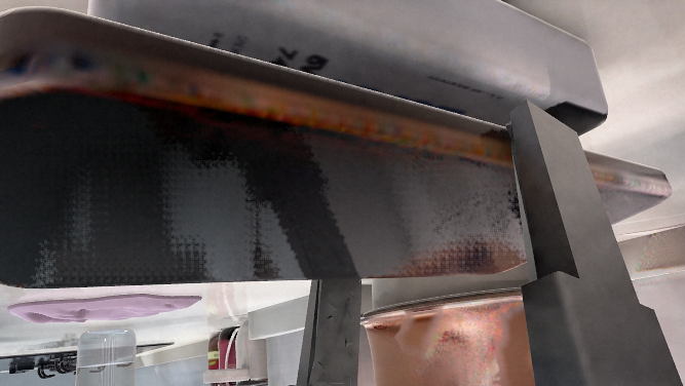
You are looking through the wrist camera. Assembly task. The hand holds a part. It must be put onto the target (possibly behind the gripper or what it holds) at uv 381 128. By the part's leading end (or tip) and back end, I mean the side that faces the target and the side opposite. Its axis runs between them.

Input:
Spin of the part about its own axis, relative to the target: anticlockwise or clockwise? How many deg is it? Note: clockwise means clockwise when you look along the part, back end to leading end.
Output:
2 deg clockwise
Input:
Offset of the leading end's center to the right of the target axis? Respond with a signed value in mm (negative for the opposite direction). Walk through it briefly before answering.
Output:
Leading end at (396, 201), target at (381, 128)
Gap along the axis ≈ 25.5 mm
Pushed straight on, it lands at (385, 115)
Its miss has a component of 5.8 px to the right
Scale that way ≈ 3.47 px/mm
Offset = 5.8 / 3.47 = 1.7 mm
So: +1.7
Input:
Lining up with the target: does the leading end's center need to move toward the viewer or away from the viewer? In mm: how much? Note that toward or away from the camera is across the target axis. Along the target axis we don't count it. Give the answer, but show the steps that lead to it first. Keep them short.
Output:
Leading end at (396, 201), target at (381, 128)
Gap along the axis ≈ 25.5 mm
Pushed straight on, it lands at (385, 115)
Its miss has a component of 12.2 px toward the viewer
Scale that way ≈ 1.62 px/mm
Offset = 12.2 / 1.62 = 7.5 mm
So: 7.5 mm away
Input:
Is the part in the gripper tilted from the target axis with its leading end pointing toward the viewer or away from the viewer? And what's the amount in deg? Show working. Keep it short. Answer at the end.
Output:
If it were straight, the part would be seen about 73° from end-on
It's seen about 67° from end-on
Its back end leans 73 - 67 = 6° toward the viewer, so its leading end points away from the viewer
So: 6 deg away
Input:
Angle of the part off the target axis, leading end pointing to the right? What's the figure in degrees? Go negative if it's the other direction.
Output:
-5
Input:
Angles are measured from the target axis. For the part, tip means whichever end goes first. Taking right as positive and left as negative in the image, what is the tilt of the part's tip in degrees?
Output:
-5°
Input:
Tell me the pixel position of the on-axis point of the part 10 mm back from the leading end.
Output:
(404, 236)
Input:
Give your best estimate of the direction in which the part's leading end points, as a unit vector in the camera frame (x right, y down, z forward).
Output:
[-0.21, -0.91, 0.35]
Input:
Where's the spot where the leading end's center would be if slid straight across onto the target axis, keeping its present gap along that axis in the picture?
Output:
(391, 210)
